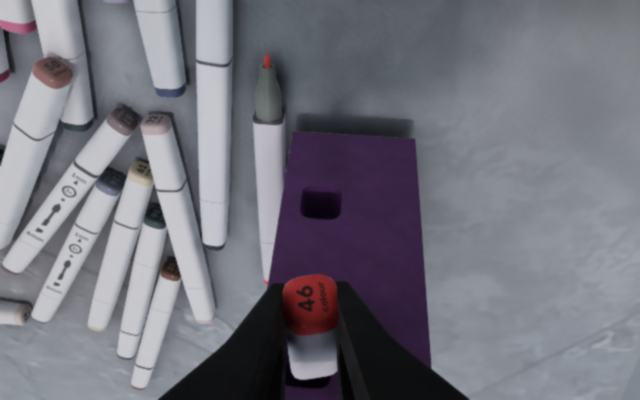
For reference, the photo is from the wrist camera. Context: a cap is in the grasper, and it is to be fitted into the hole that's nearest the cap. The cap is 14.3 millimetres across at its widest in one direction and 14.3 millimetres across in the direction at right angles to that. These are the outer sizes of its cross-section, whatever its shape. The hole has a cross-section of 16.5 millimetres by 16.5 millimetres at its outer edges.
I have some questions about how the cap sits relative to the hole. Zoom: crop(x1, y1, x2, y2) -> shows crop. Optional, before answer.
crop(220, 220, 400, 400)
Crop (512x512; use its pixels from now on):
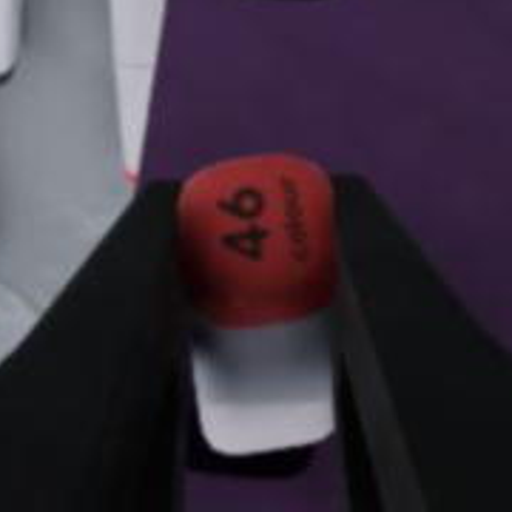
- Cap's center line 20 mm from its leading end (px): x=262, y=305
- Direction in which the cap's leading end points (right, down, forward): [0.00, 0.60, 0.80]
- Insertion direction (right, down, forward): [-0.01, 0.61, 0.79]
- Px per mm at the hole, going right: 8.9
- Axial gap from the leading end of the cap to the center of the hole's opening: 14.1 mm
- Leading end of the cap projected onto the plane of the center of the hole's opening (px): x=265, y=422
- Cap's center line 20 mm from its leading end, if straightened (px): x=264, y=303
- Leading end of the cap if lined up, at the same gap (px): x=243, y=355
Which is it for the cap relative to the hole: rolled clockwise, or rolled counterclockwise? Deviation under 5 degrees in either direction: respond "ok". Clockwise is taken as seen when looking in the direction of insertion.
Counterclockwise
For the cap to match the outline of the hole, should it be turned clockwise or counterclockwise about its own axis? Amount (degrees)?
Clockwise, 13 degrees
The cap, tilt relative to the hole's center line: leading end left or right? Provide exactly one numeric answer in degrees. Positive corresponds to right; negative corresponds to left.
1
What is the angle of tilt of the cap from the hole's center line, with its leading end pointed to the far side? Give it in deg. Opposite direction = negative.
1
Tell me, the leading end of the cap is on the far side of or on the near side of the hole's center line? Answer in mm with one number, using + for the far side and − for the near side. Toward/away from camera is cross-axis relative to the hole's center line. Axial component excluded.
-2.5
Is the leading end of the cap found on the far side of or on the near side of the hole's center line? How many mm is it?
Near side, 2.5 mm
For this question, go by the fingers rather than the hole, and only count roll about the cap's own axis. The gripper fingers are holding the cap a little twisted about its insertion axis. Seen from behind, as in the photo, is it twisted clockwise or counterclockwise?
Counterclockwise
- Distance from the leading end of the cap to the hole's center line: 3.3 mm
